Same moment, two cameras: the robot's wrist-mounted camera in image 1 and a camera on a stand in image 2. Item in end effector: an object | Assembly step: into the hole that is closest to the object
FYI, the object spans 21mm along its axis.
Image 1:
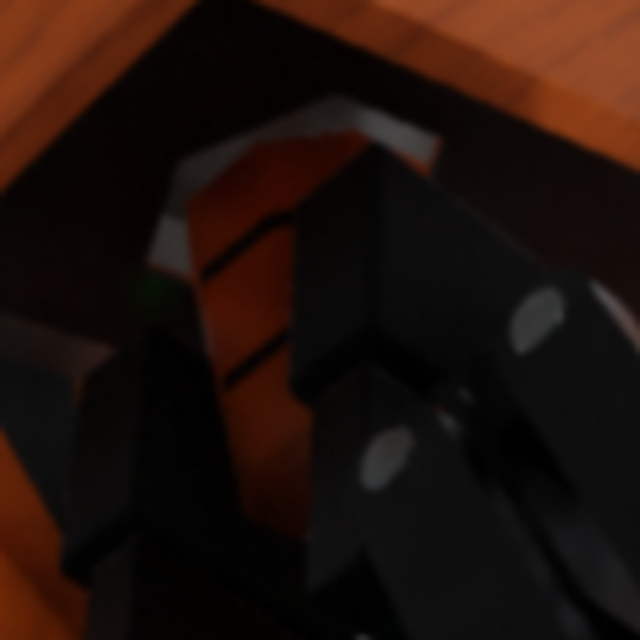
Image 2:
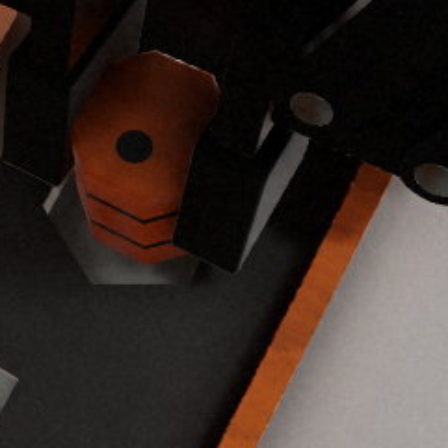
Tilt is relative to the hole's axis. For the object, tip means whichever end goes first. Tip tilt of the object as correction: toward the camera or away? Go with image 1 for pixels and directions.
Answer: As correction, the tip should be tilted 3° toward the camera.
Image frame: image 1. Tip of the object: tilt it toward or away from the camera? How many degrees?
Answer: Toward, 3°
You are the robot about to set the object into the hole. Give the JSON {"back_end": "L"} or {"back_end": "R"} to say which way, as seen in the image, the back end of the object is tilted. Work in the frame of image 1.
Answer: {"back_end": "L"}
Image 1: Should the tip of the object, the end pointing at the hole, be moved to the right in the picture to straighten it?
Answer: No
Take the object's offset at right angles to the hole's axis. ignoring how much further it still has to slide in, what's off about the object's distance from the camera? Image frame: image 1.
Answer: it's too close
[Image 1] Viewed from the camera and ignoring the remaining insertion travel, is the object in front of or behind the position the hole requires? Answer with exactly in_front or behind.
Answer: in_front
